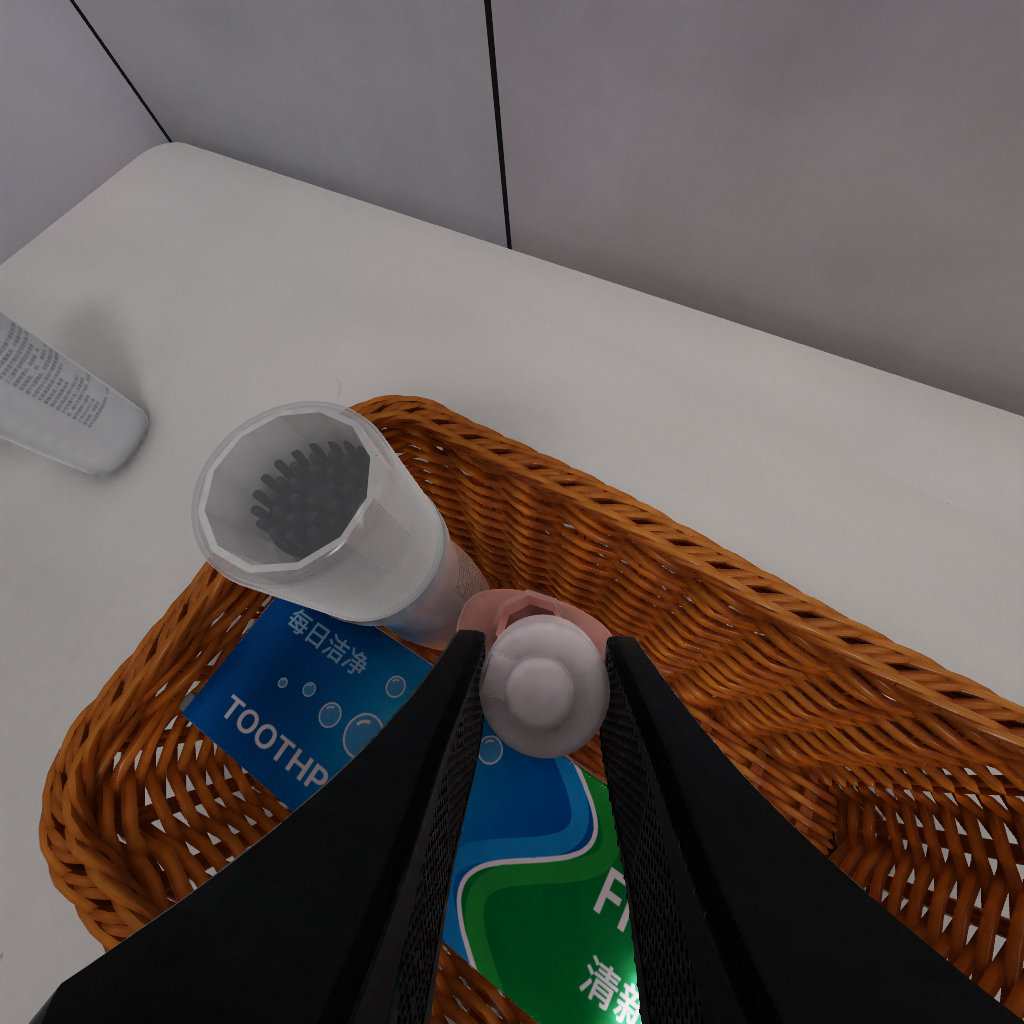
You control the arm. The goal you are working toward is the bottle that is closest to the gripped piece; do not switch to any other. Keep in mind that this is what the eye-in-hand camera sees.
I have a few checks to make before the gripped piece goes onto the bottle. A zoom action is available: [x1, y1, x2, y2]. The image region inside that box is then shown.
[380, 480, 690, 790]
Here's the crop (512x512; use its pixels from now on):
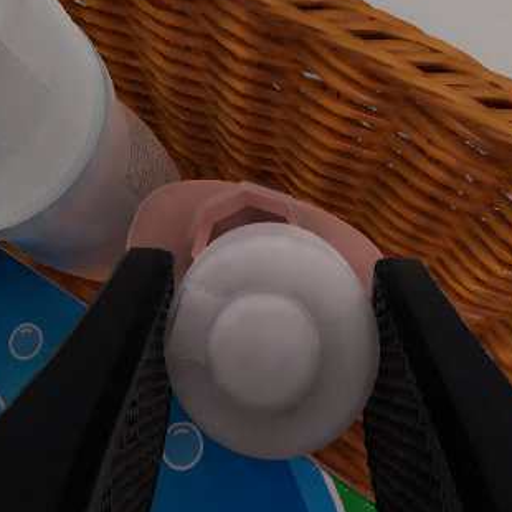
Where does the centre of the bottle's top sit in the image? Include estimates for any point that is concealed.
(249, 249)
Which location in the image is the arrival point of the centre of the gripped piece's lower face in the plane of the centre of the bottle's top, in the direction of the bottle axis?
(271, 317)
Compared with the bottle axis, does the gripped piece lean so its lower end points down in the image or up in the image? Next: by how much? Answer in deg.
14° up
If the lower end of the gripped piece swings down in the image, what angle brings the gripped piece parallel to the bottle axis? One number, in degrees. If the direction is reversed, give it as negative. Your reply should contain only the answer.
14
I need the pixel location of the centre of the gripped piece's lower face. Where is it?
(270, 316)
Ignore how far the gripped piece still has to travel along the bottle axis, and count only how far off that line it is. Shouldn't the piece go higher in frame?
Yes
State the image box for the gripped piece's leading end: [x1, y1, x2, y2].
[177, 221, 365, 415]
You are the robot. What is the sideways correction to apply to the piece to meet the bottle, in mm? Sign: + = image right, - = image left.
-3 mm
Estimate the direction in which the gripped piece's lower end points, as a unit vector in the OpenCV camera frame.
[0.07, 0.13, 0.99]
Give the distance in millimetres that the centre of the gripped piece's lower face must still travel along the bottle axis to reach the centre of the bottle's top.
Can't tell exactly when looking along the axis: about 3 to 15 mm. A look from the side would help.
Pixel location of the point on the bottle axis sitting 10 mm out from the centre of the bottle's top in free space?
(246, 241)
